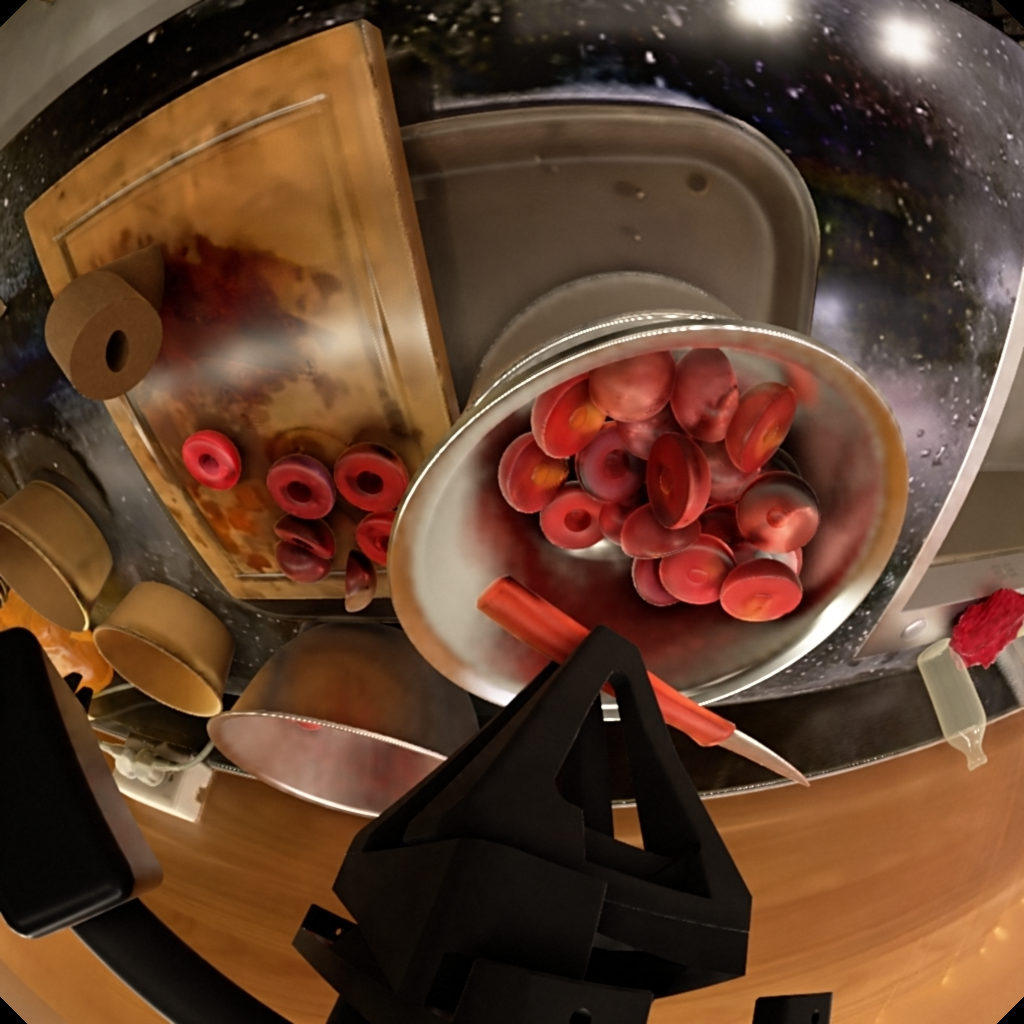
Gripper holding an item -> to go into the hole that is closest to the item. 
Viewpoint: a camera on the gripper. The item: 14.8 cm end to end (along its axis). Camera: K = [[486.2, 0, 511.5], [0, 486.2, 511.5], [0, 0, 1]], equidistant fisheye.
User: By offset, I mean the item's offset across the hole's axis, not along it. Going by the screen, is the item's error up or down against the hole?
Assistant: The error is up on the screen.
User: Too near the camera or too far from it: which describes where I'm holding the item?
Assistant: Too far from it.
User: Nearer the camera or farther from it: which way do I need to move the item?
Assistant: Nearer the camera.
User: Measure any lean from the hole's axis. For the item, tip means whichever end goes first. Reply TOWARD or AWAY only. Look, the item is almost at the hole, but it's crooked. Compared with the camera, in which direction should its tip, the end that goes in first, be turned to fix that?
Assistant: AWAY
